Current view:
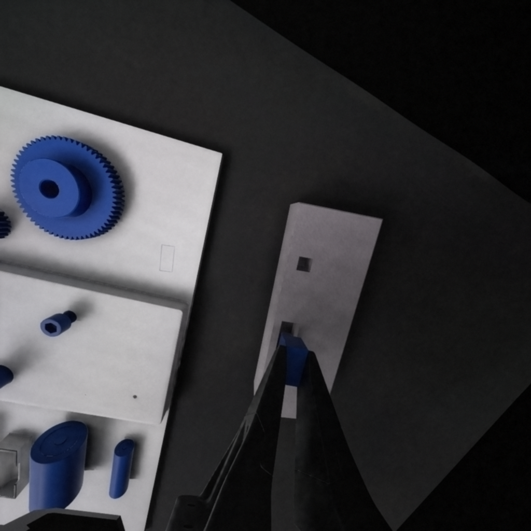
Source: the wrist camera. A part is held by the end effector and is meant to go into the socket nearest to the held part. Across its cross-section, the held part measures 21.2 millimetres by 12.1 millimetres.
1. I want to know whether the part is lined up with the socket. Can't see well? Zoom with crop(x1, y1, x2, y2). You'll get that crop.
crop(230, 300, 330, 400)
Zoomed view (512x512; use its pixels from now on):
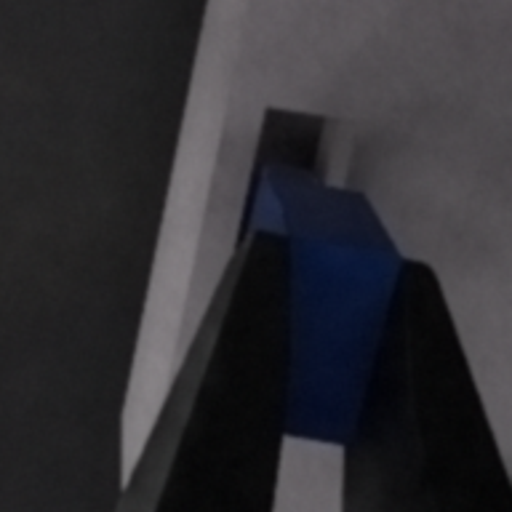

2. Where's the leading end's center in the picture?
(279, 230)

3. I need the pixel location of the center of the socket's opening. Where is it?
(295, 187)

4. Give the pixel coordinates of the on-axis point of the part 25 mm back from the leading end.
(321, 334)

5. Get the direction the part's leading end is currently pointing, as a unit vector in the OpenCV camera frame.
[-0.09, -0.07, 0.99]

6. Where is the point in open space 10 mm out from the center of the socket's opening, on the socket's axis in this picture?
(307, 230)

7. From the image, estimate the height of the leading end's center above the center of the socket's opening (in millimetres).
8.3 mm

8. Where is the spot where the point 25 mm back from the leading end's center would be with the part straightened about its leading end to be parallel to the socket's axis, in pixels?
(311, 369)

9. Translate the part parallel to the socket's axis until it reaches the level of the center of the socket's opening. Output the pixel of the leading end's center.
(270, 194)

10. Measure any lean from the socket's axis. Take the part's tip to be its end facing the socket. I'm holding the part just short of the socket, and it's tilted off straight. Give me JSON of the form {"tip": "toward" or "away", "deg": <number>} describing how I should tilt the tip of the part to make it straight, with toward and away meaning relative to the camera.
{"tip": "toward", "deg": 9}

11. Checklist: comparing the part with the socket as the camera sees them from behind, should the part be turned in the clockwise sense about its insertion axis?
No

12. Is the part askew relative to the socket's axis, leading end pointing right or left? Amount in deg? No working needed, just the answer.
Left, 4°

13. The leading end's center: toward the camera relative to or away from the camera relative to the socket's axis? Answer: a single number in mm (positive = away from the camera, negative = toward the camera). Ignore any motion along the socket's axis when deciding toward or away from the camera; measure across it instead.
0.1

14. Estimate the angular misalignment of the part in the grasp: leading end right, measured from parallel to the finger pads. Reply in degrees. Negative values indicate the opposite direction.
0

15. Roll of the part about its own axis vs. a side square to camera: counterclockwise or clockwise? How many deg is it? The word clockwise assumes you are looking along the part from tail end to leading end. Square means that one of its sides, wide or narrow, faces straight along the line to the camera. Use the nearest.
Clockwise, 35°
